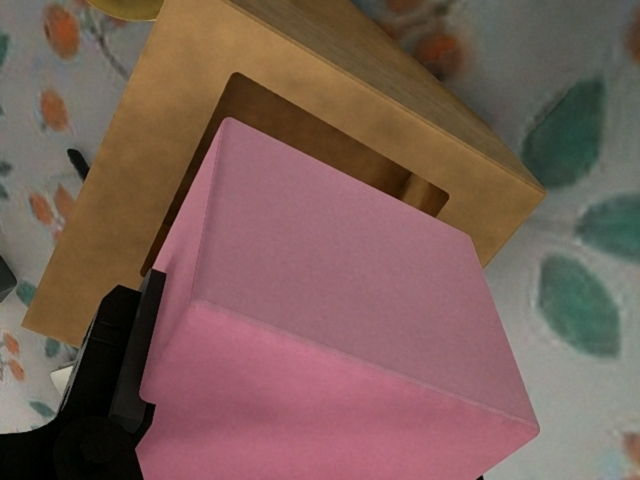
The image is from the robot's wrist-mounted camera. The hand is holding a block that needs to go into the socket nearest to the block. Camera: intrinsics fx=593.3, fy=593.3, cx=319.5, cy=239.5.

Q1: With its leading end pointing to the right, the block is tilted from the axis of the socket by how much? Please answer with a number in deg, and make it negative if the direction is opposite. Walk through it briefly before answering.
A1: Leading end at (293, 269)
50 mm back along its center line: (292, 433)
If it were straight, that would be at (295, 404)
The difference has a component of 3.8 px to the left
At about 4.86 px/mm, that's 3.8 / 4.86 = 0.8 mm
Its rear end leans asin(0.8 / 50) = 1° that way, so its leading end points to the right
Answer: 1
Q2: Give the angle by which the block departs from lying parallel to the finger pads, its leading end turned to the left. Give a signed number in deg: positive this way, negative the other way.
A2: 0
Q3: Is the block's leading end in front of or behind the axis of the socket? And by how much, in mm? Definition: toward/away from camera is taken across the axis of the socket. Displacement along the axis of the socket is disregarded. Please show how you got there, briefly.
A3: Leading end at (293, 269), socket at (289, 234)
Gap along the axis ≈ 20.2 mm
Pushed straight in, it lands at (293, 233)
Its miss has a component of 0.9 px toward the viewer
Scale that way ≈ 2.87 px/mm
Offset = 0.9 / 2.87 = 0.3 mm
Answer: in front, 0.3 mm
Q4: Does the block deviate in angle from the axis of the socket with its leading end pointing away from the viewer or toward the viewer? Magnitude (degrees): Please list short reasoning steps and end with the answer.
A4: If it were straight, the block would be seen about 33° from end-on
It's seen about 43° from end-on
Its rear end leans 43 - 33 = 10° away from the viewer, so its leading end points toward the viewer
Answer: toward, 10°
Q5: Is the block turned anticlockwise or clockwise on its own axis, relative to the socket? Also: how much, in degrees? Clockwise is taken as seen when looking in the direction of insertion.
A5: anticlockwise, 1°
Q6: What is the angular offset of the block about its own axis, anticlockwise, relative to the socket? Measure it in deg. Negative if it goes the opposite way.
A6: 1
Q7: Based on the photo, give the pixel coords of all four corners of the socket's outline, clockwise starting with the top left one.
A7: (235, 70), (457, 196), (331, 358), (129, 272)
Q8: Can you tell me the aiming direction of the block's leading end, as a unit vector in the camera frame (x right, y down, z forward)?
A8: [-0.03, -0.65, 0.76]
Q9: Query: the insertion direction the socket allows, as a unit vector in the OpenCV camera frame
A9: [-0.05, -0.50, 0.87]
